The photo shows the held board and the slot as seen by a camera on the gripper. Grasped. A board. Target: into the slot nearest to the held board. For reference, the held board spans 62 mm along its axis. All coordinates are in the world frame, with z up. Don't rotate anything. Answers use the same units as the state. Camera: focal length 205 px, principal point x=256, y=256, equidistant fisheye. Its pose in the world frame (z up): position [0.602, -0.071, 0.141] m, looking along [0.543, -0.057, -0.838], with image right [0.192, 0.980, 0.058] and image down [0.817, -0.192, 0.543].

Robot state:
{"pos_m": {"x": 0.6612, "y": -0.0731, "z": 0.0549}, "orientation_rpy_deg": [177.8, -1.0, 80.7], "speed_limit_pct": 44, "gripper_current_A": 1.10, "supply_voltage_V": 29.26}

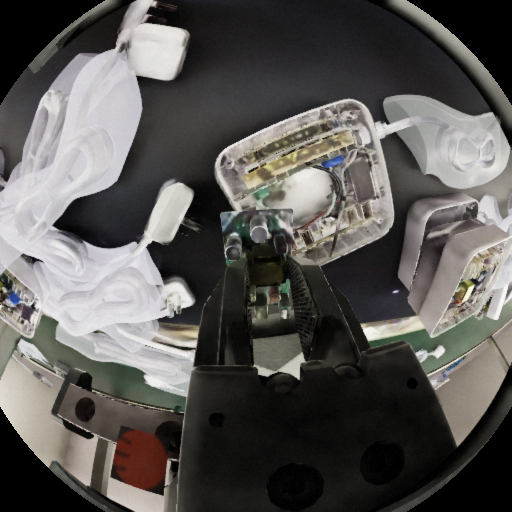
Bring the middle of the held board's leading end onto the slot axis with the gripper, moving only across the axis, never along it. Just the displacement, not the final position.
{"x": 0.0000, "y": 0.0035, "z": 0.0040}
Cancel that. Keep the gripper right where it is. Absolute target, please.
{"x": 0.6612, "y": -0.0731, "z": 0.0549}
